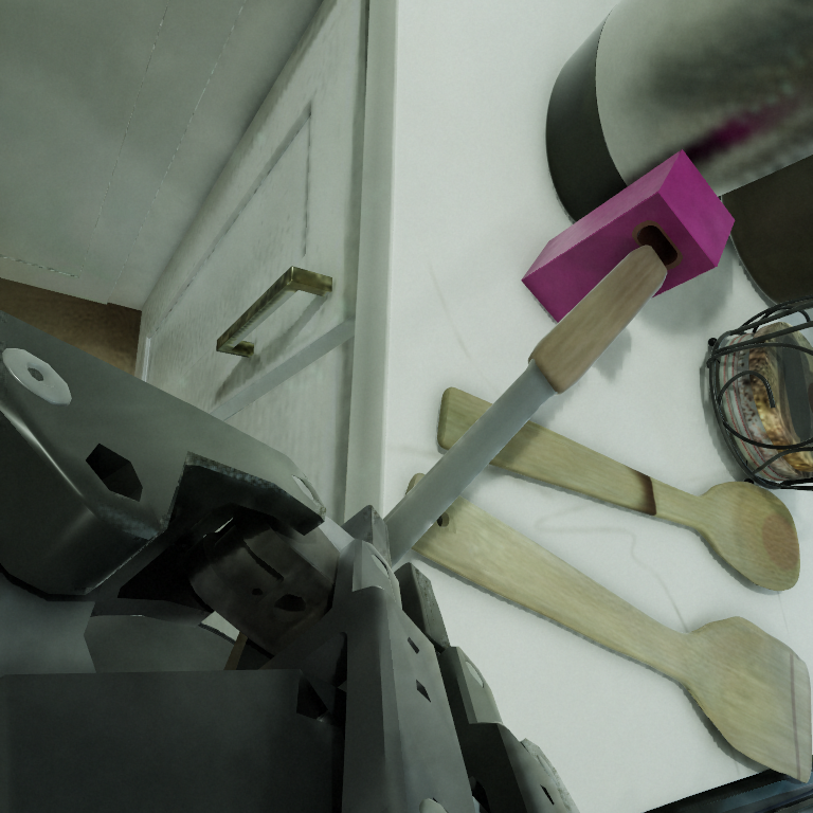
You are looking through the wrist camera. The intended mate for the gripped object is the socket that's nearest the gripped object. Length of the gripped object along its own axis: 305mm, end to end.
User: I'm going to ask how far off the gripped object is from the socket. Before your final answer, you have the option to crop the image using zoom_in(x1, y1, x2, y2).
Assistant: zoom_in(570, 200, 740, 370)
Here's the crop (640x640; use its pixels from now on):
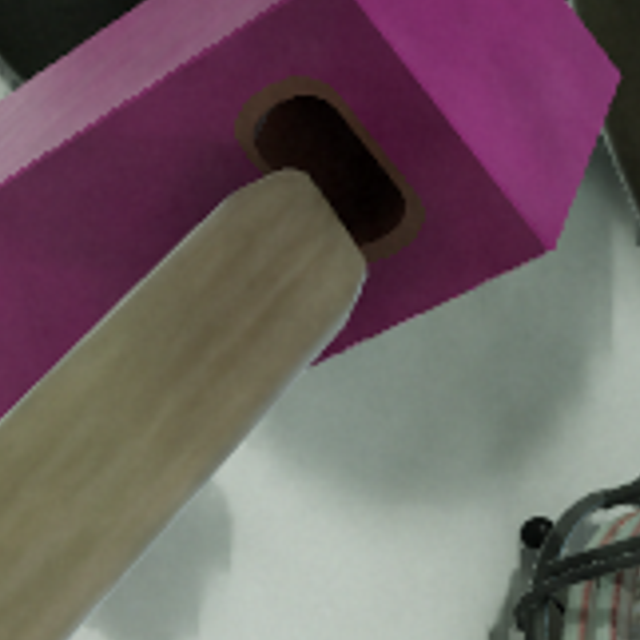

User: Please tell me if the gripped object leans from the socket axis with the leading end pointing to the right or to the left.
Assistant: right

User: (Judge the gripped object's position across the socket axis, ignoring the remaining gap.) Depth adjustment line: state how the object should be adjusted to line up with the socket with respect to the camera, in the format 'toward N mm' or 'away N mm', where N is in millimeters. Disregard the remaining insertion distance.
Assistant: toward 3.5 mm

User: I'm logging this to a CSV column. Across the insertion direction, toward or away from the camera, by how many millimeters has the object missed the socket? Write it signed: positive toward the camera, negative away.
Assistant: -3.5

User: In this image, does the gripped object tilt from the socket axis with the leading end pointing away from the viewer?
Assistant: yes

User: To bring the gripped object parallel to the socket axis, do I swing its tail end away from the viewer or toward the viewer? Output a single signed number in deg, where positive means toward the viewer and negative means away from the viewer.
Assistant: -4

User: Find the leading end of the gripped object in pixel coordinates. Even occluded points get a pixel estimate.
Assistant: [316, 227]

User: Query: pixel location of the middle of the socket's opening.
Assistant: [328, 172]

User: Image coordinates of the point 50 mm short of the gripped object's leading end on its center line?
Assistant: [124, 428]

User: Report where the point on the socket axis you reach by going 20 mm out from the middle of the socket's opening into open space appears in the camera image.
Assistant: [281, 265]

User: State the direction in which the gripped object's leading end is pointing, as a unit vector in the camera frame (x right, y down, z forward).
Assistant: [0.63, -0.55, 0.55]

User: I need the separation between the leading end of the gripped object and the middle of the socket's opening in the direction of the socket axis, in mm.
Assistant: 5.7 mm

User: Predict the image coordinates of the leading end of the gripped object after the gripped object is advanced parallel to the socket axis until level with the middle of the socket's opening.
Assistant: [329, 201]

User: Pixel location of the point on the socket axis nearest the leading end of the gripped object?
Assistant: [315, 197]

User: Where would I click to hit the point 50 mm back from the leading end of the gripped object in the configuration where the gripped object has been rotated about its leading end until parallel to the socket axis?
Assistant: [186, 486]

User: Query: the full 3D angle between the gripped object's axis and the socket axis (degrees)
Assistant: 10°
